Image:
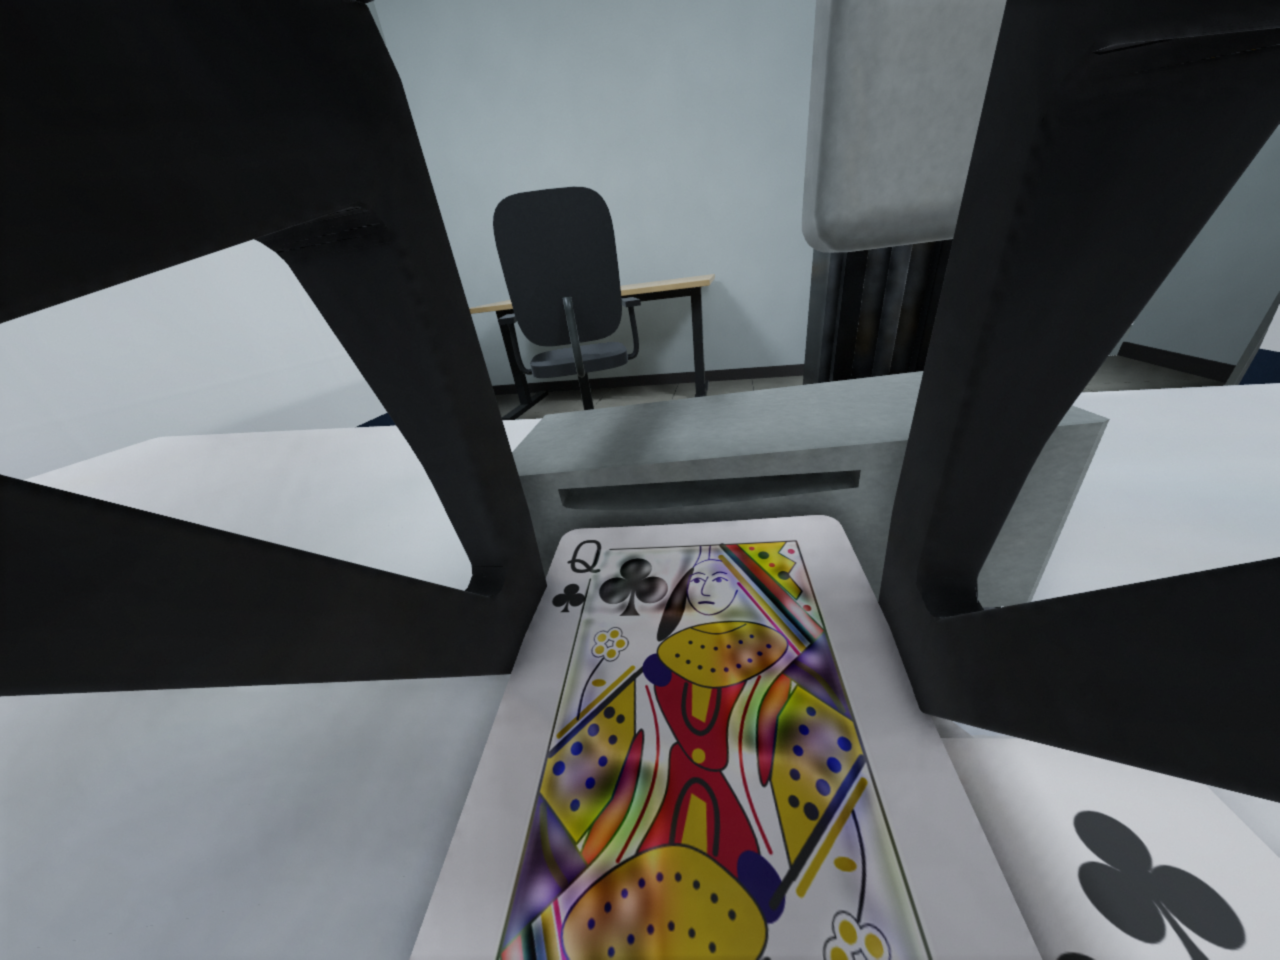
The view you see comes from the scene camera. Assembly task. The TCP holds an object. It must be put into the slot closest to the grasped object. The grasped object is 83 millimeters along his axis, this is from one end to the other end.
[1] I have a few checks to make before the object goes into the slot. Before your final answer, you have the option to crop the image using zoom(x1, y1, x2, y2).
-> zoom(330, 270, 1020, 960)
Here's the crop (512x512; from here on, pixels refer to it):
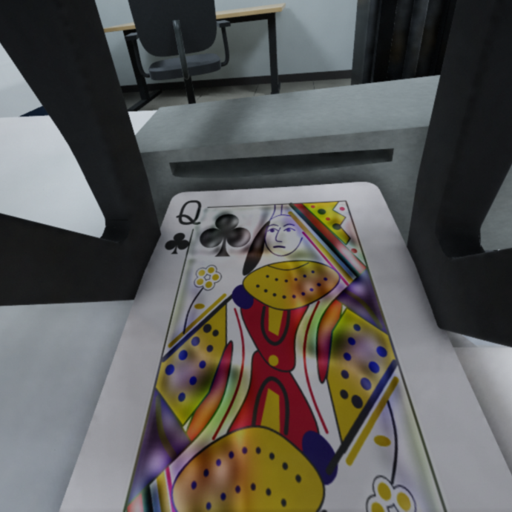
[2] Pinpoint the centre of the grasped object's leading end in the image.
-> (269, 187)
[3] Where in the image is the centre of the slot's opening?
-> (276, 165)
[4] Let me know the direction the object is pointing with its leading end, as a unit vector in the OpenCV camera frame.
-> [0.09, -0.58, 0.81]
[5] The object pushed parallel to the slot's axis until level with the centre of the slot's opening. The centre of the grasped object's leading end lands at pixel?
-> (268, 180)
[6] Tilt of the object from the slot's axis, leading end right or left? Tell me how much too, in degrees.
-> Right, 1°
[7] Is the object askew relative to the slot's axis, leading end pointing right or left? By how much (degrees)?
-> Right, 1°
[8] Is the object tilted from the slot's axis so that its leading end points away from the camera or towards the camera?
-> Towards
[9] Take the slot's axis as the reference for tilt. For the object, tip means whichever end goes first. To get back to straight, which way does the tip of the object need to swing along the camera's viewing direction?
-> Away from the camera
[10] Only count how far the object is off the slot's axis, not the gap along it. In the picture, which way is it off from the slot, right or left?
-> left
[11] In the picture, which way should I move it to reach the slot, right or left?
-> right
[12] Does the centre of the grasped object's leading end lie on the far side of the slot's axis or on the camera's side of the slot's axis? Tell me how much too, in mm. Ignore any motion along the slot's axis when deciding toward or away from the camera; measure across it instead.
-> Far side, 4.8 mm
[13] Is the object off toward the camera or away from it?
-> away
